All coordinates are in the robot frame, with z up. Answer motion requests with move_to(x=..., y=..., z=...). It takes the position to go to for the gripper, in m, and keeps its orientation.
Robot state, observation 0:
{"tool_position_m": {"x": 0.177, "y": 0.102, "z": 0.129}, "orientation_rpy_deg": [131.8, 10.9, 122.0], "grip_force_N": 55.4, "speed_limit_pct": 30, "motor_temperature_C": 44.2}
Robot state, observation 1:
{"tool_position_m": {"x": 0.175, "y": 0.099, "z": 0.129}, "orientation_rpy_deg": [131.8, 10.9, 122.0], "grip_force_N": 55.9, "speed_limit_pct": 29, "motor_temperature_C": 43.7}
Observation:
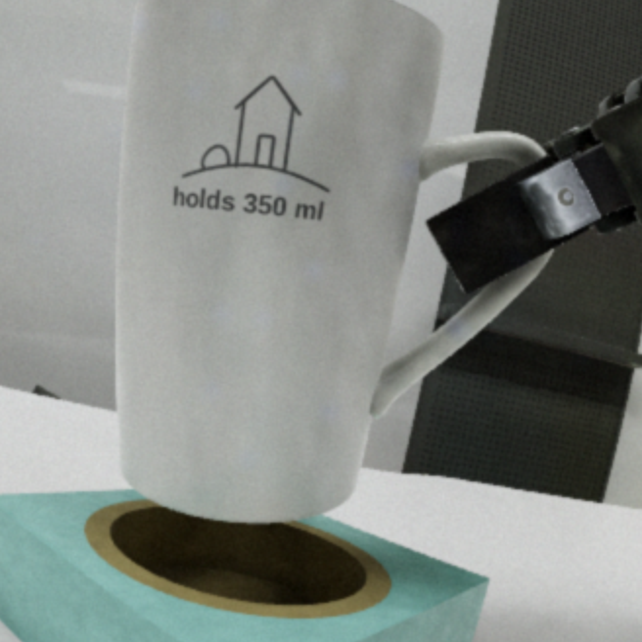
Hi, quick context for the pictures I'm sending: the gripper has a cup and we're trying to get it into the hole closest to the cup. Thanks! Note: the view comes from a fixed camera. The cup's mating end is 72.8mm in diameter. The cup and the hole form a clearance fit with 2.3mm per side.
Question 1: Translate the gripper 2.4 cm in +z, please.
move_to(x=0.175, y=0.099, z=0.153)
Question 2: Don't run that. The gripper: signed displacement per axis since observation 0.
{"x": -0.002, "y": -0.003, "z": 0.000}
